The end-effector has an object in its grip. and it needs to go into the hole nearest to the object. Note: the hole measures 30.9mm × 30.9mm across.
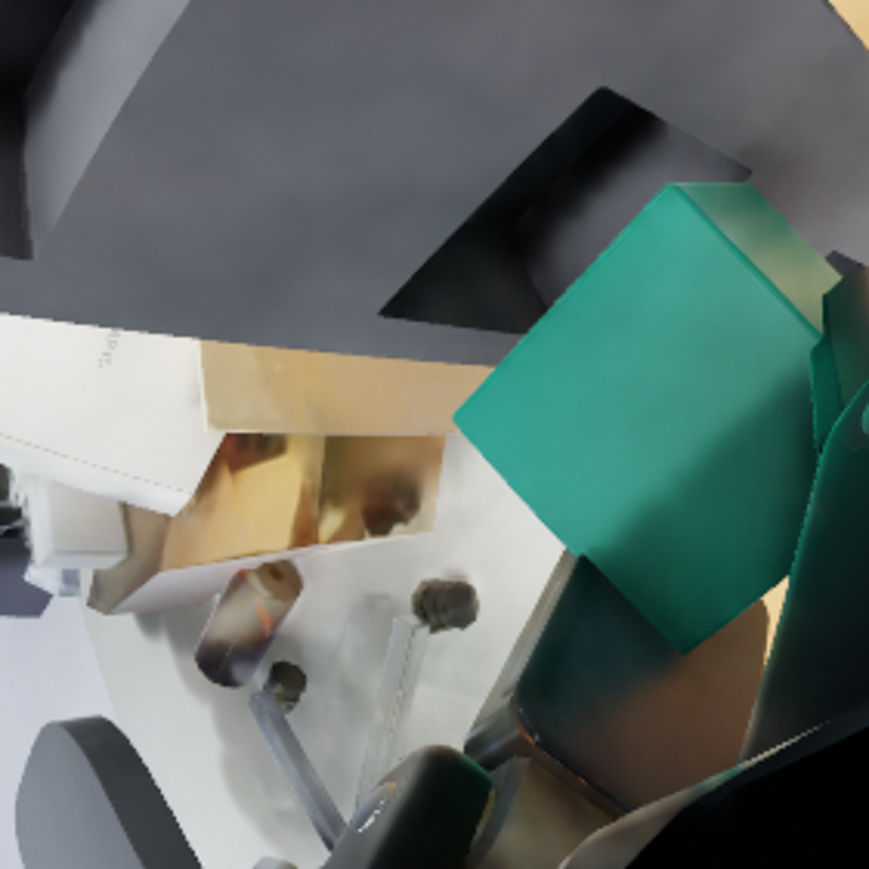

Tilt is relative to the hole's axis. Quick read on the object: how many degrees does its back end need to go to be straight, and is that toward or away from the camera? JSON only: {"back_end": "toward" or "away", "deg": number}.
{"back_end": "toward", "deg": 15}
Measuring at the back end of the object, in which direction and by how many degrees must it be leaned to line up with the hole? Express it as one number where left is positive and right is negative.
+11°
